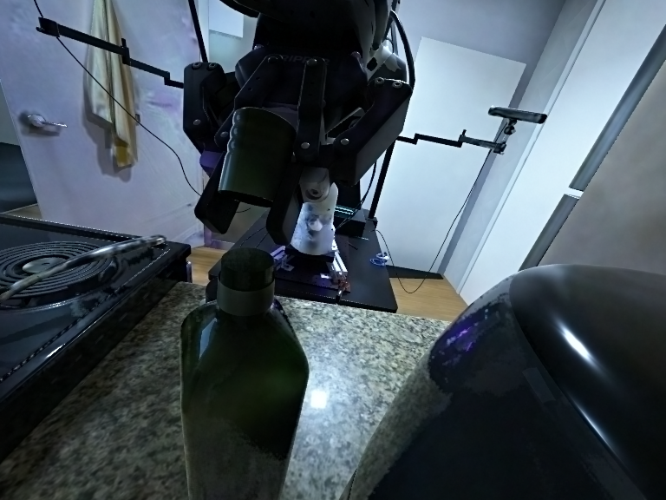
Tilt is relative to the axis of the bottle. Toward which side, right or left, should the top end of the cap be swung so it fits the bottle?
left
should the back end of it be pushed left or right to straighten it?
left
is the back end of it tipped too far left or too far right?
right
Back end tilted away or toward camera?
away
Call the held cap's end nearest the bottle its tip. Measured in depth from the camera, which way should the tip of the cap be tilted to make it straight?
Away from the camera
